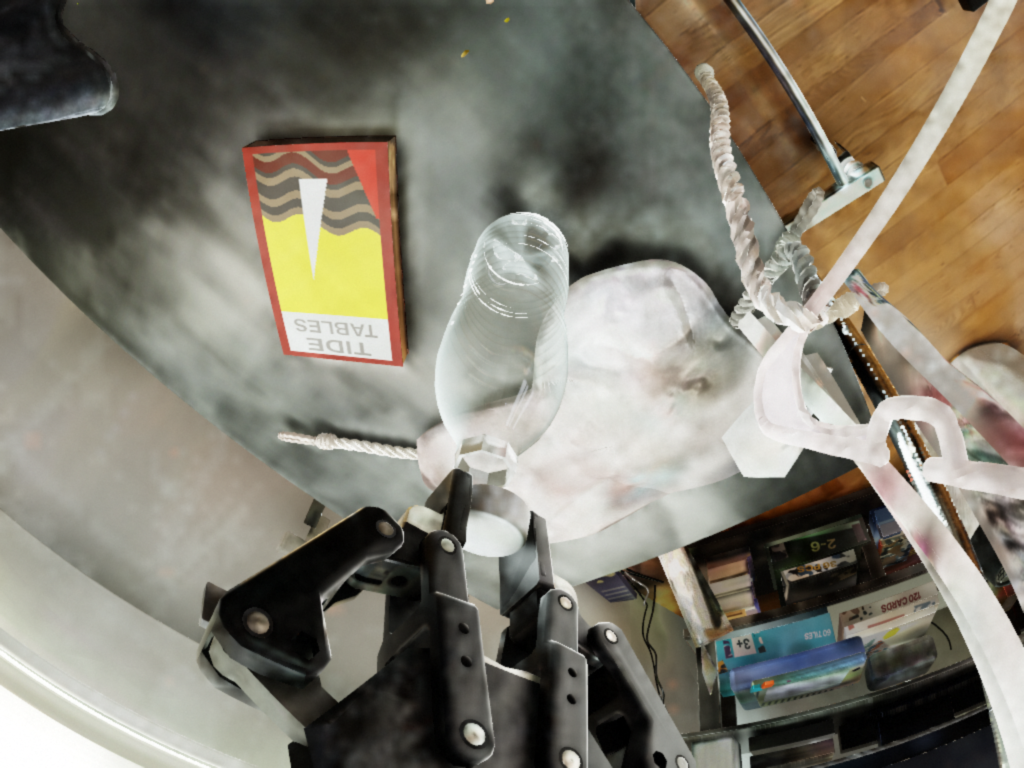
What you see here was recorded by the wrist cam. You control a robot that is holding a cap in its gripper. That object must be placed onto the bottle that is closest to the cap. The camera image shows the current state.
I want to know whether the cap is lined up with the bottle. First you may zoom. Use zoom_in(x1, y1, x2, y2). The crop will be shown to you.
zoom_in(430, 410, 590, 570)
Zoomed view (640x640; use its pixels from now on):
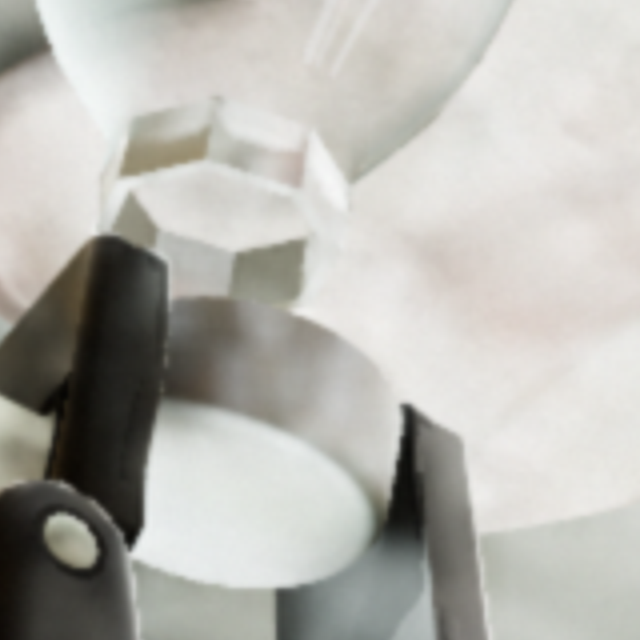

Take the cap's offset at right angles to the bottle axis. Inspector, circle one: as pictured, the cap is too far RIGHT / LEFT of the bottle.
Right

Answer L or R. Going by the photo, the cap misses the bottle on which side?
R

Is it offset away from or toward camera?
Toward

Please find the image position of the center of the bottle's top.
(215, 245)

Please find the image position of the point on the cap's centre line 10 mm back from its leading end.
(219, 488)

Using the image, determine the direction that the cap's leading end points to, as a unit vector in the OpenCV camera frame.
[0.16, -0.63, 0.76]

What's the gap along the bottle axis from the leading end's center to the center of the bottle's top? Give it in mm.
18.9 mm

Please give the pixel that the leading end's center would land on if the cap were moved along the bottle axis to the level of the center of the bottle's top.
(266, 241)
